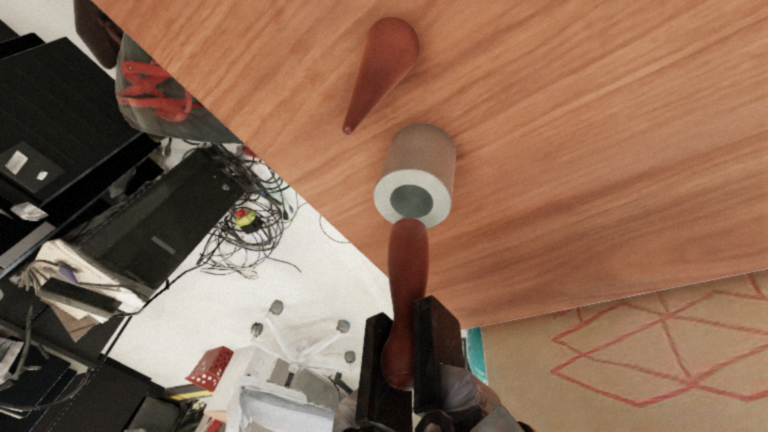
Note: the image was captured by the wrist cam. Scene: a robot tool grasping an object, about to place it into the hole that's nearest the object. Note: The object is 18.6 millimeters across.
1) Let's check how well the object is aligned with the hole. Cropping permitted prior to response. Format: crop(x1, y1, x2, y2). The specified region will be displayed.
crop(310, 130, 520, 340)
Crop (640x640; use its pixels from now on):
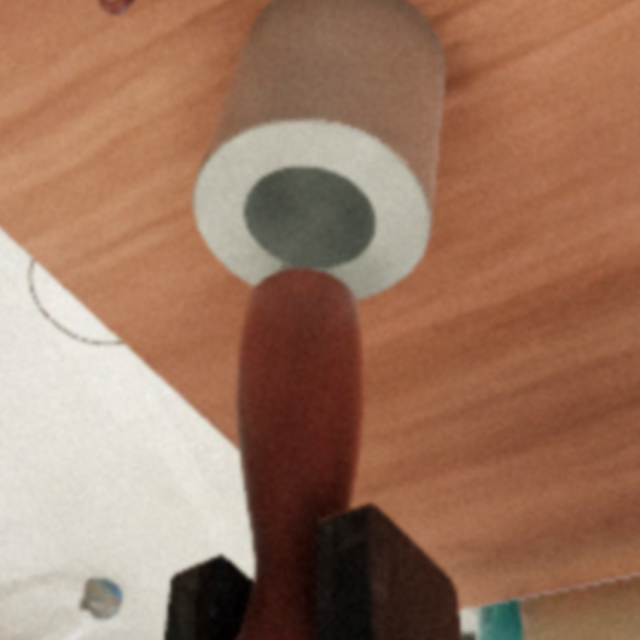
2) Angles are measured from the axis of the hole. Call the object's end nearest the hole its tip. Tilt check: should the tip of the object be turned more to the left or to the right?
right
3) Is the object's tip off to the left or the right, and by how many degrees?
The left, 8°
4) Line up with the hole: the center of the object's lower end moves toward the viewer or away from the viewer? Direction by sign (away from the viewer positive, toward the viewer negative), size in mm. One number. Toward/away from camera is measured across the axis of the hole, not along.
-12
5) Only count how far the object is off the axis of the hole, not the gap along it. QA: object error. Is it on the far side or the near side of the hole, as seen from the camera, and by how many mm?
Far side, 12 mm
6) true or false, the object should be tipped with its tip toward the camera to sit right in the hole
true
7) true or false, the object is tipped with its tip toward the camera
false
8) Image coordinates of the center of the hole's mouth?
(309, 219)
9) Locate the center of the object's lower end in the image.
(301, 309)
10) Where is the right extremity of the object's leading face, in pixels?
(358, 316)
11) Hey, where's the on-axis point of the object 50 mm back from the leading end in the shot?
(298, 596)
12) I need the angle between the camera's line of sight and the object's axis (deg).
43°
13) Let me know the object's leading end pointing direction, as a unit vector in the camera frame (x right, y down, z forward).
[0.06, -0.66, 0.75]
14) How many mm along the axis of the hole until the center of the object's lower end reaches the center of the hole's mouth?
8 mm
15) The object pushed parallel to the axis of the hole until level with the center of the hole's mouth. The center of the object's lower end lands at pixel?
(308, 274)
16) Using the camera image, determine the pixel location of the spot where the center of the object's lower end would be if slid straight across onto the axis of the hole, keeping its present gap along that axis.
(301, 253)
